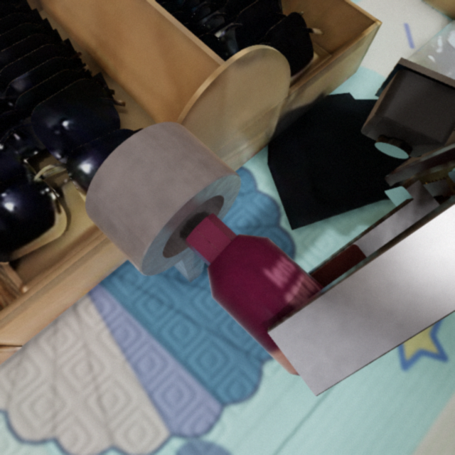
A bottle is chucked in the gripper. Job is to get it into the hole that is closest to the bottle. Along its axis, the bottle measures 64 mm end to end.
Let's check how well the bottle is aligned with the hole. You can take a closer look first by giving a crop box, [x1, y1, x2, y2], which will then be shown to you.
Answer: [110, 160, 330, 380]
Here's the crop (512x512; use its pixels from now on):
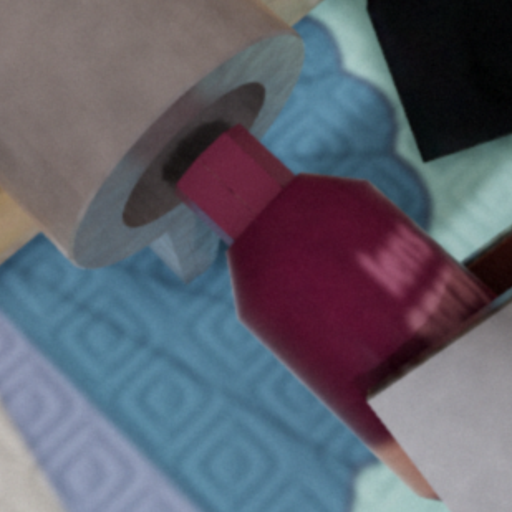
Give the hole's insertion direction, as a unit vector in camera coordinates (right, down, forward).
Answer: [-0.71, -0.67, 0.21]
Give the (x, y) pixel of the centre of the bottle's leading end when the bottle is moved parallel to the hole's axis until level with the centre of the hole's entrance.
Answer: (196, 148)
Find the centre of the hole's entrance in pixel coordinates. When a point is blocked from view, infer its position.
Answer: (196, 156)
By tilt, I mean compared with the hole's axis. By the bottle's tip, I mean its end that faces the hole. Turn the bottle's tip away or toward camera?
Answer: away
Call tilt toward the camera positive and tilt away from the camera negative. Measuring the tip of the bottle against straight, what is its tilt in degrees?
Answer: +8°
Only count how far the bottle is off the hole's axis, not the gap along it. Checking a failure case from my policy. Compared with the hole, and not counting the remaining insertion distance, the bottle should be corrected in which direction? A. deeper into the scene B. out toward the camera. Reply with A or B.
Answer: A
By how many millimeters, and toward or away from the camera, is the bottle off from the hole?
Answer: 3.4 mm toward the camera.
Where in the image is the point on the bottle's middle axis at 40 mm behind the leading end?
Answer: (385, 326)
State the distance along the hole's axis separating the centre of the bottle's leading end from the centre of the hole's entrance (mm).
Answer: 2.4 mm
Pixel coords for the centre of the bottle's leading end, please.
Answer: (206, 158)
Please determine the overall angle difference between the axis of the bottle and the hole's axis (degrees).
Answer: 8 degrees
